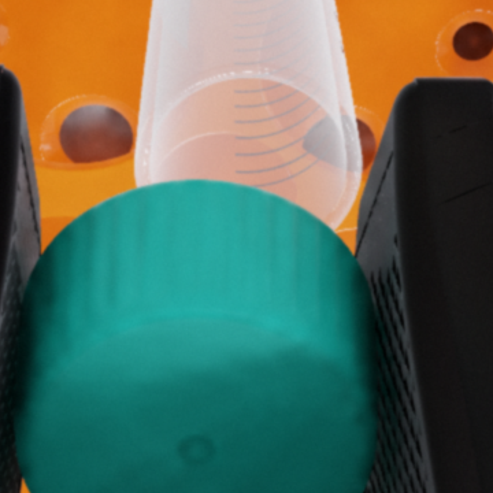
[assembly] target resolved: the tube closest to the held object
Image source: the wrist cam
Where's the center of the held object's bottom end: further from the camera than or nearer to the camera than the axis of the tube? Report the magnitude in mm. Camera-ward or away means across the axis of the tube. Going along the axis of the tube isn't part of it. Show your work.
Leading end at [197, 327], tube at [248, 167]
Gap along the axis ≈ 21.1 mm
Pushed straight on, it lands at [201, 162]
Its miss has a component of 5.3 px nearer to the camera
Scale that way ≈ 12.23 px/mm
Offset = 5.3 / 12.23 = 0.4 mm
Answer: 0.4 mm nearer

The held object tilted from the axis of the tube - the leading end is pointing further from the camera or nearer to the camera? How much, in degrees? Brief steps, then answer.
If it were straight, the held object would be seen about 34° from end-on
It's seen about 37° from end-on
Its back end leans 37 - 34 = 3° further from the camera, so its leading end points nearer to the camera
Answer: 3 degrees nearer

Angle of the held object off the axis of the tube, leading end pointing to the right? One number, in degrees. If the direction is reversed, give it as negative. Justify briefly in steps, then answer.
Leading end at [197, 327]
10 mm back along its center line: [196, 437]
If it were straight, that would be at [195, 429]
The difference has a component of 0.9 px to the right
At about 18.21 px/mm, that's 0.9 / 18.21 = 0.0 mm
Its back end leans asin(0.0 / 10) = 0° that way
Answer: 0

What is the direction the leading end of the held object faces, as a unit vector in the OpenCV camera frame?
[0.00, -0.48, 0.88]

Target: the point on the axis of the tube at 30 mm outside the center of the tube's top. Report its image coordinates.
[255, 423]

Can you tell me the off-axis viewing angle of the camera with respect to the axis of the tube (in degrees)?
28

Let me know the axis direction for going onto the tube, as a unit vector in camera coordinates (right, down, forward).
[0.00, -0.43, 0.90]
